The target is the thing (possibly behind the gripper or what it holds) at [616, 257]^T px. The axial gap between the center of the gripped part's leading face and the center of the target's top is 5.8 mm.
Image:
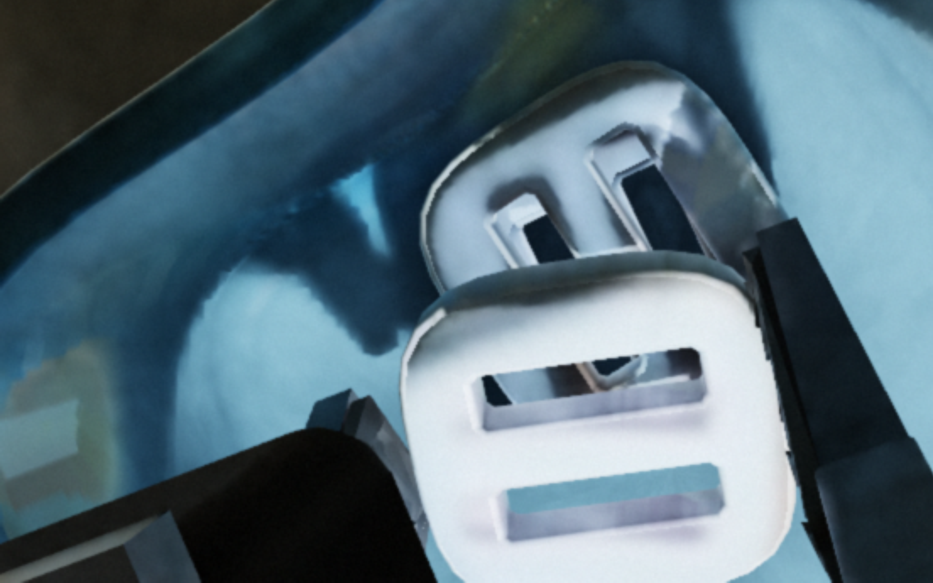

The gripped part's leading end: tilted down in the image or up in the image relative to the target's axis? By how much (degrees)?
up, 13°
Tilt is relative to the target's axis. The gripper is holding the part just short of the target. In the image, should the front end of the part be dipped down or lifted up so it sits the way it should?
down
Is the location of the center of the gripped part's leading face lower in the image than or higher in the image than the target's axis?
lower
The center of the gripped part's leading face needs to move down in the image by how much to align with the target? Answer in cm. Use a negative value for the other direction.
-1.7
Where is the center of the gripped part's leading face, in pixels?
(602, 420)
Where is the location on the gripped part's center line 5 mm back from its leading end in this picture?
(599, 443)
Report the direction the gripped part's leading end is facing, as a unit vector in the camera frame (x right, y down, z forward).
[0.01, -0.29, 0.96]
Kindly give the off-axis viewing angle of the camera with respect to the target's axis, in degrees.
8°
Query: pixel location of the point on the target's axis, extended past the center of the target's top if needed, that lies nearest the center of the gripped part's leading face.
(615, 264)
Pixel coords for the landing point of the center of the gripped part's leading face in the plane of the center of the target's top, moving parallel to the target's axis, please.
(603, 406)
